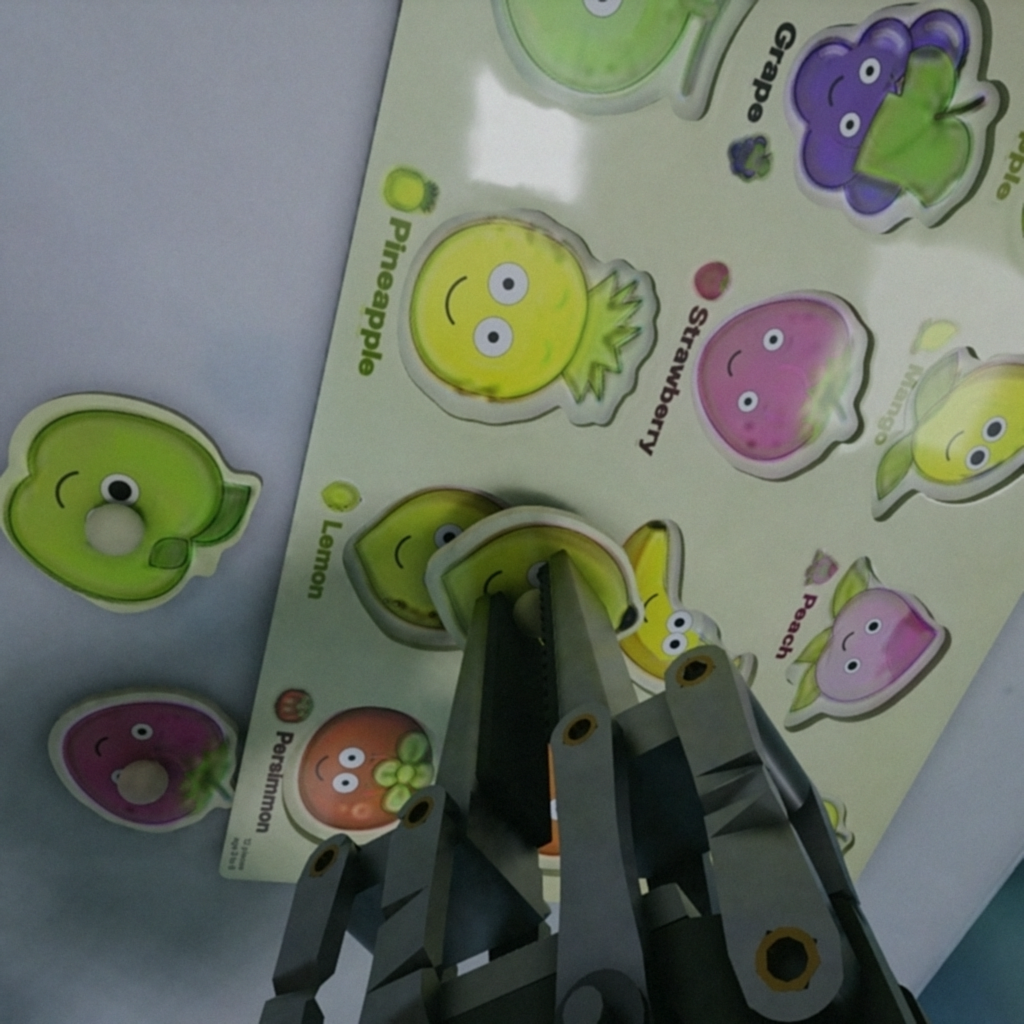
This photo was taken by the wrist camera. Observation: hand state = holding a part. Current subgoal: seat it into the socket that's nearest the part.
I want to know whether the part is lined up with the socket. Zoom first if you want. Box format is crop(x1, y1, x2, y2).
crop(220, 310, 850, 940)
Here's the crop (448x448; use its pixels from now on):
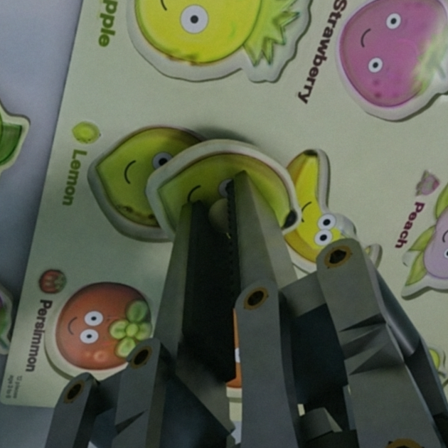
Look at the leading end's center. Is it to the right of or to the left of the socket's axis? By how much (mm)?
Right, 20.0 mm
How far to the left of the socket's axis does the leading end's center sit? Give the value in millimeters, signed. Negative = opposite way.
-20.0
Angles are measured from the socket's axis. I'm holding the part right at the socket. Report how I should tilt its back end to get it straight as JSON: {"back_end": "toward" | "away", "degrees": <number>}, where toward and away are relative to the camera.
{"back_end": "toward", "degrees": 3.3}
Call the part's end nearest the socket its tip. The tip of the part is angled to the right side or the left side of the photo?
It is angled to the right side.
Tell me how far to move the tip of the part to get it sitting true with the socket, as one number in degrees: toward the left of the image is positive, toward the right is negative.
7.8°
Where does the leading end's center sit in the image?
[225, 200]
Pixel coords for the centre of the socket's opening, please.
[165, 187]
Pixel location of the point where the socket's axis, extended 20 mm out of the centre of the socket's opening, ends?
[170, 213]
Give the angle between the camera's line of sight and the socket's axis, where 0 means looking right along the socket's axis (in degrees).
28.0 deg
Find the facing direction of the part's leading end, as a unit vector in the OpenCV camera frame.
[-0.04, -0.47, 0.88]
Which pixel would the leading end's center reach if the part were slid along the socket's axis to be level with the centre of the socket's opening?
[217, 180]
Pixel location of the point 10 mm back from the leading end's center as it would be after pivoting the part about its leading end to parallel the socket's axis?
[230, 214]
